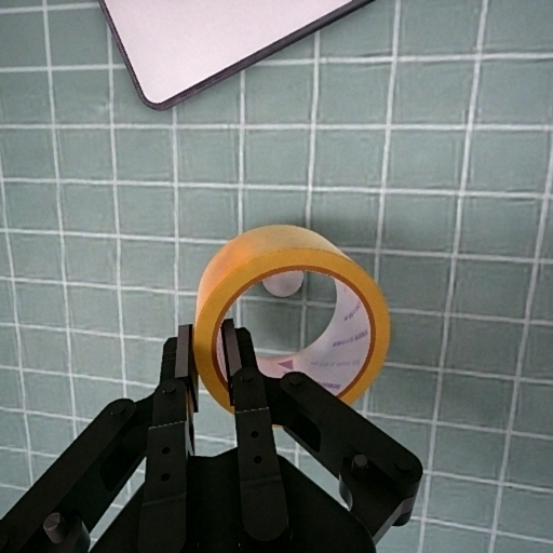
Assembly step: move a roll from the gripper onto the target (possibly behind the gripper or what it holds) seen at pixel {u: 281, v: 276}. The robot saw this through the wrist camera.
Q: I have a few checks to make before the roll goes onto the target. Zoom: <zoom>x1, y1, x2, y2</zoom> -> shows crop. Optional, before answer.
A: <zoom>90, 160, 360, 430</zoom>
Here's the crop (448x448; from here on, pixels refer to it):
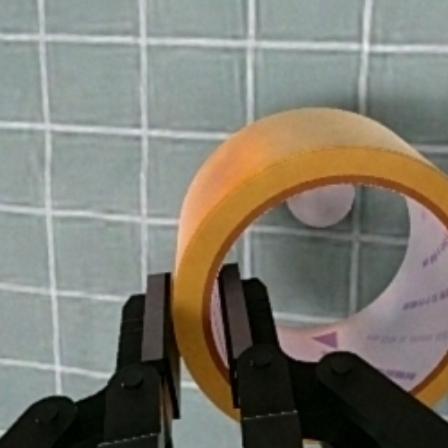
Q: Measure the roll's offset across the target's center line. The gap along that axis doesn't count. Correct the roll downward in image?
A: No
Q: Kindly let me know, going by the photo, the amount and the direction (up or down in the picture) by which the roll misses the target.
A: Down, 9.6 mm
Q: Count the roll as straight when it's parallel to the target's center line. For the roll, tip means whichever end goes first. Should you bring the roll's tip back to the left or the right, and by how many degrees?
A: The right, 19°
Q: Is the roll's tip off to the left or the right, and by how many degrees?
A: The left, 19°
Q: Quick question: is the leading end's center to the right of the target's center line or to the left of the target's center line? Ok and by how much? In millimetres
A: right, 3.3 mm
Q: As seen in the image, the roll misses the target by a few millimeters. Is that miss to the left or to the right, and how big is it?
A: To the right, 3.3 mm
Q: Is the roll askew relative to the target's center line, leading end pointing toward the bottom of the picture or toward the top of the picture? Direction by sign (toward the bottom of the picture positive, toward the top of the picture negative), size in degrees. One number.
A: -8
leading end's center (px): (311, 236)
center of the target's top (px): (318, 193)
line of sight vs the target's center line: 14°
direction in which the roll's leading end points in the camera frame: [-0.16, -0.31, 0.94]
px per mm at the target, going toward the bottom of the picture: 2.4
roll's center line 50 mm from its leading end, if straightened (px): (280, 278)
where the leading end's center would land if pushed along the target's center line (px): (326, 217)
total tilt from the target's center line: 21°
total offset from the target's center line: 10.2 mm
